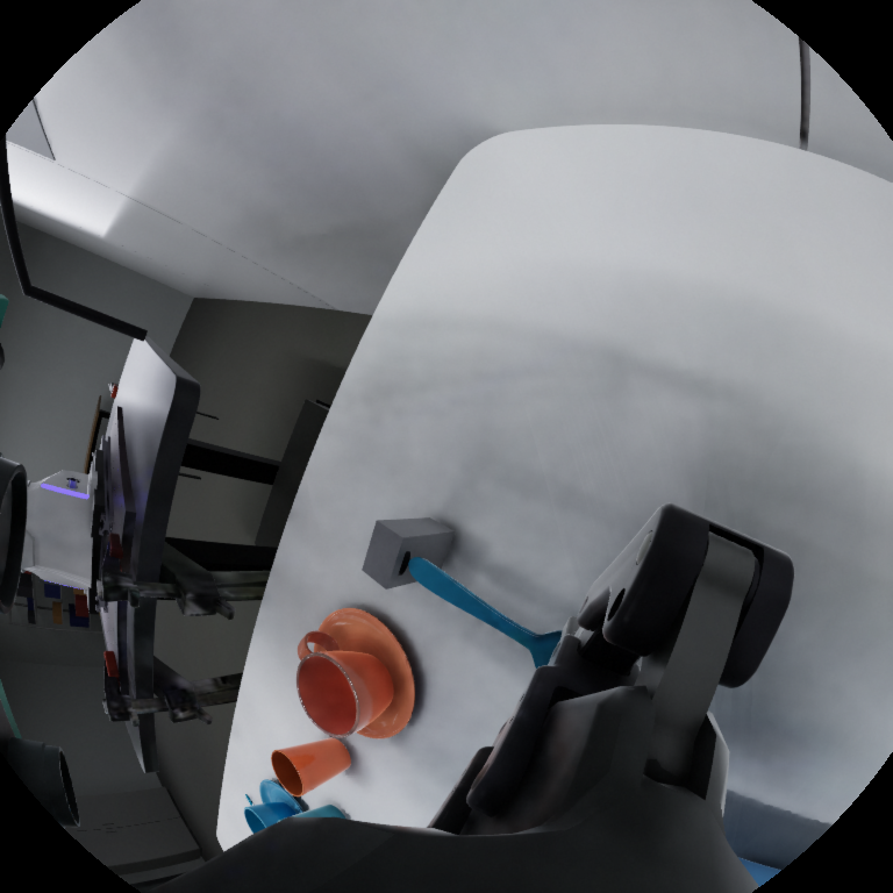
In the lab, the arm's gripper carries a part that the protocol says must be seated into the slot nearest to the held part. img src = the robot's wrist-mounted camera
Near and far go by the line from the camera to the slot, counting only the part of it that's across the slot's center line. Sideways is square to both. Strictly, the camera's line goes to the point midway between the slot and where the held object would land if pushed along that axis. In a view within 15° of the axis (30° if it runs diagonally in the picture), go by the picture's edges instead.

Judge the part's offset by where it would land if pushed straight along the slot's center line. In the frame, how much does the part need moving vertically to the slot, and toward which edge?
2 mm, toward the bottom edge
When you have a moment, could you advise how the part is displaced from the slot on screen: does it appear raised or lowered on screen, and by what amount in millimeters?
Raised, 2 mm
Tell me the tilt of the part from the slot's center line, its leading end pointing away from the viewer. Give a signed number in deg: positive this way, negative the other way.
-1
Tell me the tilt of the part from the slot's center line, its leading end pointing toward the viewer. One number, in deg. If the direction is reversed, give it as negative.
1
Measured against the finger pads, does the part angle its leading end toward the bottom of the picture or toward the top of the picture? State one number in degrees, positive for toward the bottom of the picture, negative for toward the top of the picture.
1
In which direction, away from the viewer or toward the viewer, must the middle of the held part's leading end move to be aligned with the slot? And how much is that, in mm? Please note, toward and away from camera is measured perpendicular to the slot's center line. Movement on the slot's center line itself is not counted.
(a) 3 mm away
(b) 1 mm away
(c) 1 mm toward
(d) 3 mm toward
a
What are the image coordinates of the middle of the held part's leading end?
(410, 562)
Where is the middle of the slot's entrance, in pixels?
(405, 563)
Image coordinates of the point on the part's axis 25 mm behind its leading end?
(448, 587)
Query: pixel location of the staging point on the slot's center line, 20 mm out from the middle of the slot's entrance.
(434, 583)
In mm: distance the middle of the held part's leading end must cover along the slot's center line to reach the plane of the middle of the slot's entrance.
4 mm
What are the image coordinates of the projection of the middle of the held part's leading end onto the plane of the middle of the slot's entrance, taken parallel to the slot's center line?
(405, 558)
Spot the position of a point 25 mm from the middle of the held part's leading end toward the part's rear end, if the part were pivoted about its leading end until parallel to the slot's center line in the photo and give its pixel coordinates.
(448, 587)
